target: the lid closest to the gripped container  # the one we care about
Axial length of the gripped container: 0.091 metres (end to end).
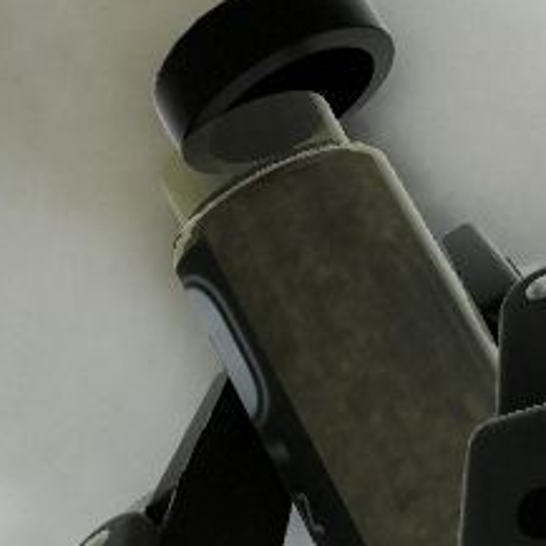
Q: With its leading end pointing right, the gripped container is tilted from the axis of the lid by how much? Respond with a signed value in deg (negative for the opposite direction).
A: 1
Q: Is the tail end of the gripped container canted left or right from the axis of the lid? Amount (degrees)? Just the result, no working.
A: 1 deg left
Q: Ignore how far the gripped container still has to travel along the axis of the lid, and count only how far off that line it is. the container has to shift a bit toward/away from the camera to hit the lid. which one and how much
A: toward, 2.6 mm
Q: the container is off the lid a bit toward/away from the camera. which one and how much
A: away, 2.6 mm
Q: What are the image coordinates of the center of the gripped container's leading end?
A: (247, 146)
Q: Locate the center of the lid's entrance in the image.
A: (294, 110)
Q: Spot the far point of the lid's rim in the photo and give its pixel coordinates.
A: (307, 140)
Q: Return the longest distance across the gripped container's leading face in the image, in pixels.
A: 183
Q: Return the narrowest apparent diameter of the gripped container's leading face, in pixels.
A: 69
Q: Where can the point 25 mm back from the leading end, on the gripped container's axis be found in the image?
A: (309, 259)
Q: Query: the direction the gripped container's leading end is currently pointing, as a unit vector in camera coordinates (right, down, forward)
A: [-0.49, -0.86, 0.12]
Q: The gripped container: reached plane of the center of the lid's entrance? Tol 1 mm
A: Yes
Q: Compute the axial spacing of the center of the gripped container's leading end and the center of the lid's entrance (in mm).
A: 0.5
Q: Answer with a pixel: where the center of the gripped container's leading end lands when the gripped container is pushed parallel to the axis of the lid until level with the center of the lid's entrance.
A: (246, 144)
